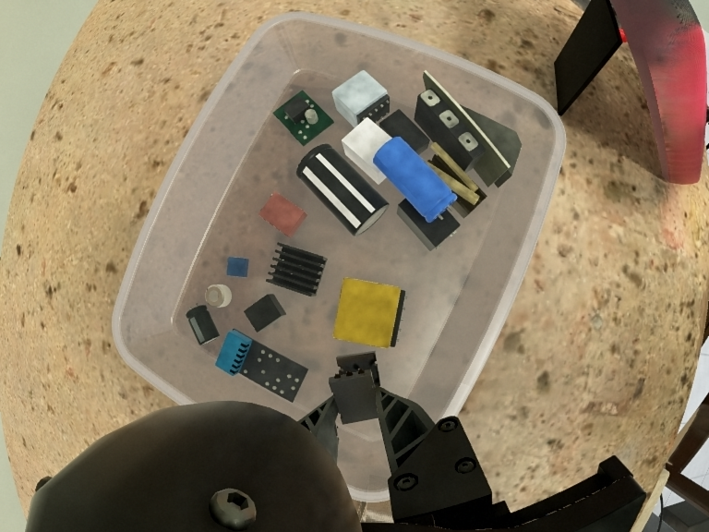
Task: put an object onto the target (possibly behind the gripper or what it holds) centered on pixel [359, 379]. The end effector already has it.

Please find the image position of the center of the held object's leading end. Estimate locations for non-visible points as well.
[356, 395]
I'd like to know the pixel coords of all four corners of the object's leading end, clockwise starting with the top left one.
[329, 377], [370, 368], [381, 411], [342, 418]
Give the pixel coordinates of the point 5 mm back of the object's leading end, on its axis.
[356, 401]
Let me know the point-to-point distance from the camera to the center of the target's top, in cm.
16.8 cm
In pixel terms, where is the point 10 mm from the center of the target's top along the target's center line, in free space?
[358, 385]
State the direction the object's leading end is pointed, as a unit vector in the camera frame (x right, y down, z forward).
[0.00, -0.21, 0.98]
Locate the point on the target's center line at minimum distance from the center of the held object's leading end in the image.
[358, 384]
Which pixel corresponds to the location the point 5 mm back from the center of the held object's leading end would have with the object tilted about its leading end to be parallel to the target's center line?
[355, 398]
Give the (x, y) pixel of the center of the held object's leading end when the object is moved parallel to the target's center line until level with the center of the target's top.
[357, 389]
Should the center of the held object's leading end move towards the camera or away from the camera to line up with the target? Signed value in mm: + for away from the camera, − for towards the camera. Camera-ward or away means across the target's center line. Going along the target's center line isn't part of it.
-5.3
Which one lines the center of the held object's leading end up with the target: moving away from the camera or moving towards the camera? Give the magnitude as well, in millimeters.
towards, 5.3 mm
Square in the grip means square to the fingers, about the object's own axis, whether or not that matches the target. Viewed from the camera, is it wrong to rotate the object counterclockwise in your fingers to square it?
No
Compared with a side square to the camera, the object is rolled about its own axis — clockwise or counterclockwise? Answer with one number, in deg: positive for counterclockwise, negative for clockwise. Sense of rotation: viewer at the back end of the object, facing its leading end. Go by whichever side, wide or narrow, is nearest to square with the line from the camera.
13
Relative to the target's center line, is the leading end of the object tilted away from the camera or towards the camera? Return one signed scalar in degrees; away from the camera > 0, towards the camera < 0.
-14
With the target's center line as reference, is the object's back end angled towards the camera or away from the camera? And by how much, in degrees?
away, 14 degrees
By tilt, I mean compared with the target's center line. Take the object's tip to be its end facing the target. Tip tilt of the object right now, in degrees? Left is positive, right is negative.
+8°
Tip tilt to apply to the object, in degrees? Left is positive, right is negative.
-8°
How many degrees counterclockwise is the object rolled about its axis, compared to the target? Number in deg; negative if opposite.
4
